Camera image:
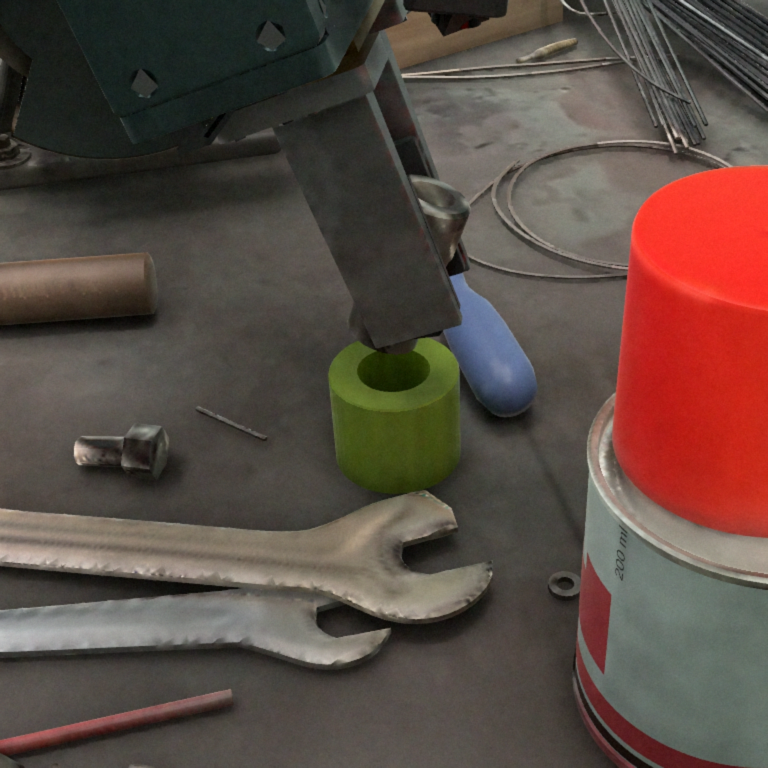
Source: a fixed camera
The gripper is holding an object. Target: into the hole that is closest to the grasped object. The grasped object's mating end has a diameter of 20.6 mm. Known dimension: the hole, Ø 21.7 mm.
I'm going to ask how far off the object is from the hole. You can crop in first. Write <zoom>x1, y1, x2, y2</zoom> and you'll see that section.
<zoom>230, 130, 550, 450</zoom>
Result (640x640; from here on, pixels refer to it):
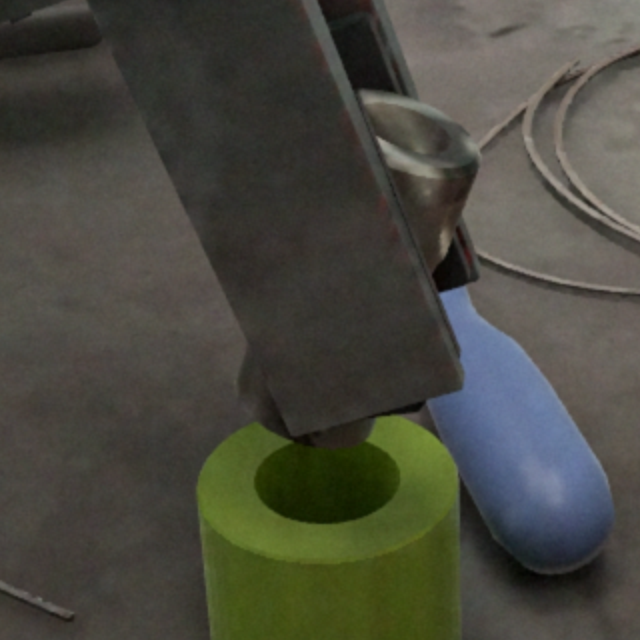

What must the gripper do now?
Swing the object's tail end 21° to the left, pivoting on its leading end. Move the object 2.7 mm to the right and 9.2 mm away from the viewer. Then guide it straight in.

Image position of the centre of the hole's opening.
(327, 479)

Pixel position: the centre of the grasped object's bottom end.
(303, 404)

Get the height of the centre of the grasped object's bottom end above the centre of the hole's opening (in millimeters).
19.9 mm

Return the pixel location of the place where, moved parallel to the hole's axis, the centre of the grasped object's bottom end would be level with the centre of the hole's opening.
(311, 518)

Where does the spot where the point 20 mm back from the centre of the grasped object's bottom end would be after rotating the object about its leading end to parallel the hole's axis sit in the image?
(296, 282)
